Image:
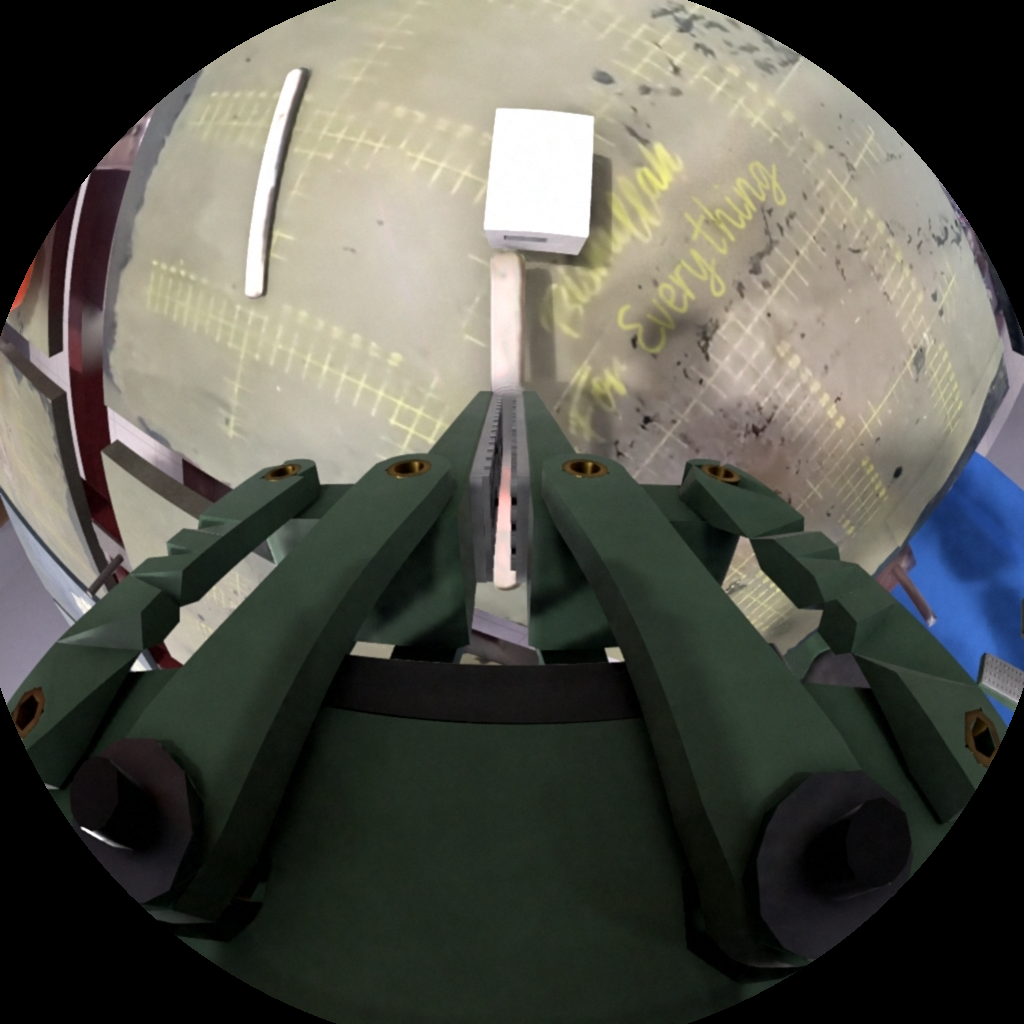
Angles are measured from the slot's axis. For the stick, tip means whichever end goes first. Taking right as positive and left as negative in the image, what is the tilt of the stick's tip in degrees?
-3.8°

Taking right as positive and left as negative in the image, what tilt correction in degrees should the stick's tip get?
3.8°

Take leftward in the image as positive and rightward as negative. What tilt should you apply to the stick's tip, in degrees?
-3.8°

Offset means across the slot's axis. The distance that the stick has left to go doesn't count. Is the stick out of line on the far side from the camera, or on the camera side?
On the far side from the camera, 7.9 mm.

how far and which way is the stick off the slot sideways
5.2 mm left

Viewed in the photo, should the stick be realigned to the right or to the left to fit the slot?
Right
